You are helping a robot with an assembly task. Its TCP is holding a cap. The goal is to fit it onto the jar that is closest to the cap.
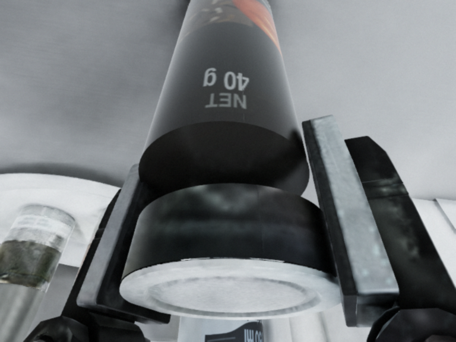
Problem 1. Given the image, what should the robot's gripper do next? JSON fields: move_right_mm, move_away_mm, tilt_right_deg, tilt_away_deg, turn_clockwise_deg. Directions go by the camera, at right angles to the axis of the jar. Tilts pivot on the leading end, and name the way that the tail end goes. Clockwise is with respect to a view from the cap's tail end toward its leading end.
{"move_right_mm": -2.1, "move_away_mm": -2.5, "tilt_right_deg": 0, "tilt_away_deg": 1, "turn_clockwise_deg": 0}

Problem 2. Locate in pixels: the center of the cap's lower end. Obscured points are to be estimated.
(232, 237)

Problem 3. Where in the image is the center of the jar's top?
(224, 185)

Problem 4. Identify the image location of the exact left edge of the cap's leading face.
(140, 235)

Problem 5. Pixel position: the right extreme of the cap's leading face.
(324, 239)

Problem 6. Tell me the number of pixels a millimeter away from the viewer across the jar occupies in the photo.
2.4

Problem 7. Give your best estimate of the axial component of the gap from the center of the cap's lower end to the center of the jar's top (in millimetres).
12.2 mm

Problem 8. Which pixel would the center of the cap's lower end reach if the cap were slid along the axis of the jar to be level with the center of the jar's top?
(232, 191)

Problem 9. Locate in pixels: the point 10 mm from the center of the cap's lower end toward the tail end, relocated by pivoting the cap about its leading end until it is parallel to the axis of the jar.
(231, 286)
